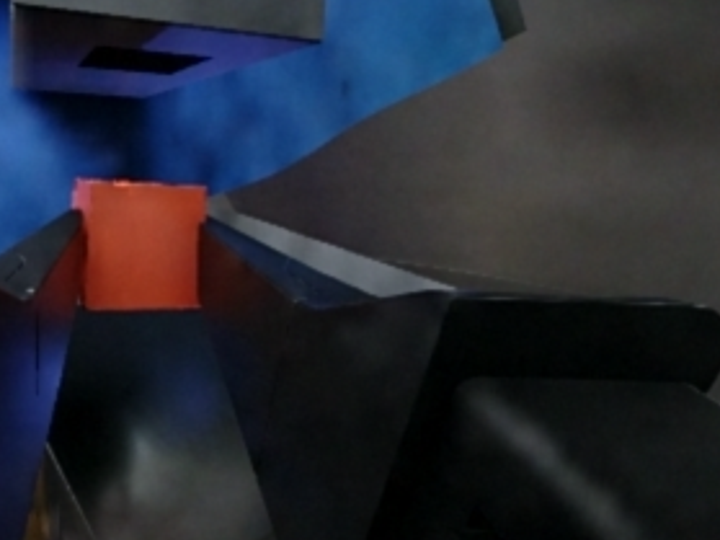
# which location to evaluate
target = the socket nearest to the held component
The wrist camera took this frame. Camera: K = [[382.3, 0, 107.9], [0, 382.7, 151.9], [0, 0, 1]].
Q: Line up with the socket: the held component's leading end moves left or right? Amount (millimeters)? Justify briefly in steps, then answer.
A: Leading end at [135, 182], socket at [139, 62]
Gap along the axis ≈ 33.6 mm
Pushed straight in, it lands at [139, 62]
Its miss has a component of 0.6 px right
Scale that way ≈ 3.59 px/mm
Offset = 0.6 / 3.59 = 0.2 mm
Answer: left, 0.2 mm

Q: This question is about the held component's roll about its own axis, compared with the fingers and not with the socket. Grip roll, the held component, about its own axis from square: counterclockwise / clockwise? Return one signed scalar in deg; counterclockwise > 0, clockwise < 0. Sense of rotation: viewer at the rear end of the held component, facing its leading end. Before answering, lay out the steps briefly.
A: Across its leading end, its midline runs from [82, 180] to [184, 185]
Square in the fingers, that would run from [81, 179] to [188, 185]
So it's rolled about 12° clockwise
Answer: -12

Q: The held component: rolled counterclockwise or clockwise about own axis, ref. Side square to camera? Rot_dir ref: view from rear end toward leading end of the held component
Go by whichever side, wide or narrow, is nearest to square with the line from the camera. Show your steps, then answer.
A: Across its leading end, its midline runs from [82, 180] to [184, 185]
Square to the camera, that would run from [82, 179] to [189, 186]
So it's rolled about 17° clockwise
Answer: clockwise

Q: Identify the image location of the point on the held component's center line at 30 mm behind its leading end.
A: [129, 291]

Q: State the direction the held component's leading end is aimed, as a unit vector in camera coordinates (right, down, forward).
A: [0.06, -1.00, 0.06]

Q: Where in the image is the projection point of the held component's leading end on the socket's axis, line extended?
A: [134, 182]
